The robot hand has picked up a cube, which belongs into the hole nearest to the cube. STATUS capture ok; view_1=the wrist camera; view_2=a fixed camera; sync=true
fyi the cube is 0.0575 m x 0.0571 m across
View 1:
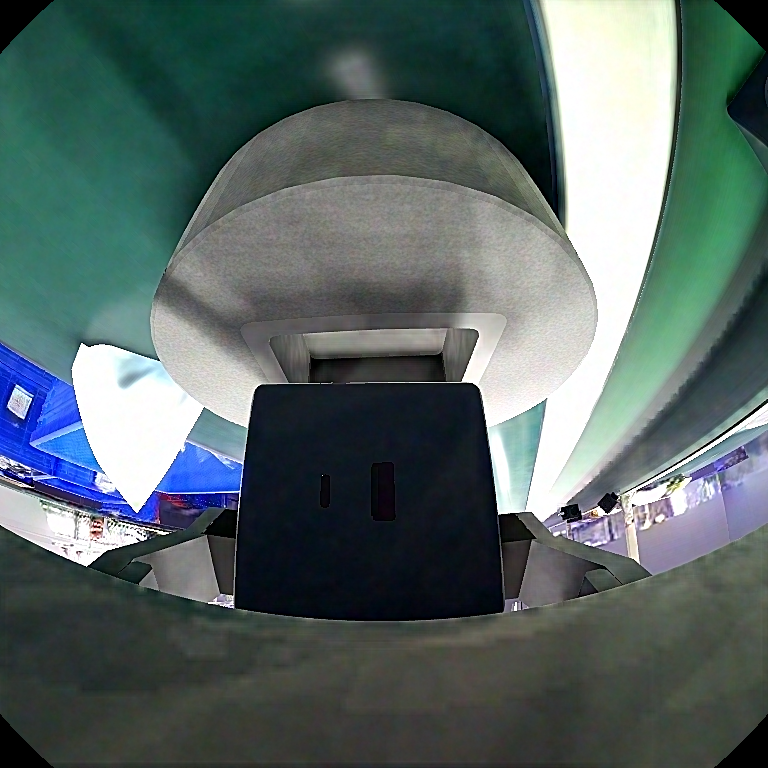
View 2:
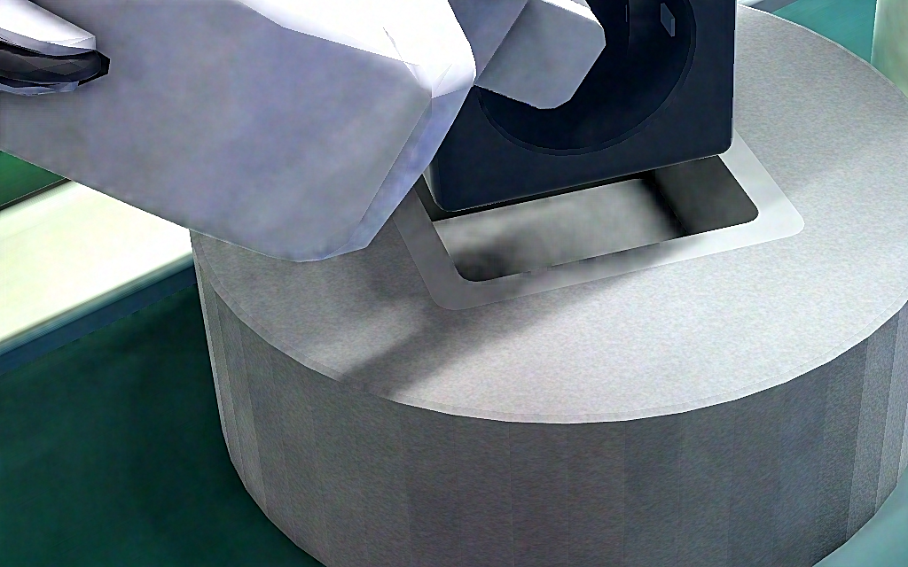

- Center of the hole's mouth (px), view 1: (376, 382)
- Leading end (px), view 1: (368, 422)
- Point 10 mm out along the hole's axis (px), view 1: (376, 409)
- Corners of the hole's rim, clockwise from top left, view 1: (265, 335), (482, 327), (448, 413), (307, 418)
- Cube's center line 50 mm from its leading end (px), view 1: (369, 588)
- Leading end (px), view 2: (545, 110)
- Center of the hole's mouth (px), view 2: (563, 166)
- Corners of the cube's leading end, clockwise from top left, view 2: (377, 65), (634, 13), (729, 159), (444, 220)
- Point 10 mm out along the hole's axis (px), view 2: (563, 124)
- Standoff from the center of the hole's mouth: 16 mm
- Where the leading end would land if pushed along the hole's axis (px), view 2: (547, 178)
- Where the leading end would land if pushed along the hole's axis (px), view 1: (367, 376)
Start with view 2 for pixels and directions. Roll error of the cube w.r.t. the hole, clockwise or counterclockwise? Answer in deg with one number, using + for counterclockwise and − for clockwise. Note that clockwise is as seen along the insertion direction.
-2
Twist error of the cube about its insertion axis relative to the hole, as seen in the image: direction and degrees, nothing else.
clockwise 2°
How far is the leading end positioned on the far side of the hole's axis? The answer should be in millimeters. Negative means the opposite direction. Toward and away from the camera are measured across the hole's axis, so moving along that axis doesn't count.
-4
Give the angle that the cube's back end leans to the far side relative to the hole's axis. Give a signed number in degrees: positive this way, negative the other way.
-1
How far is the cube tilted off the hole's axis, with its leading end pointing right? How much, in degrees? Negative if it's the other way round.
1
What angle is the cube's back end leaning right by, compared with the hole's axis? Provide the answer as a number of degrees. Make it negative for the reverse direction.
-1
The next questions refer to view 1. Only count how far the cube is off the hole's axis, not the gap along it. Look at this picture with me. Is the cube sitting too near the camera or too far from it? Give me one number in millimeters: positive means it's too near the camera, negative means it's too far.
+4 mm
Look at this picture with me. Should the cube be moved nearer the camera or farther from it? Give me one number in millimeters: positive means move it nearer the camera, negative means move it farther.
-4 mm
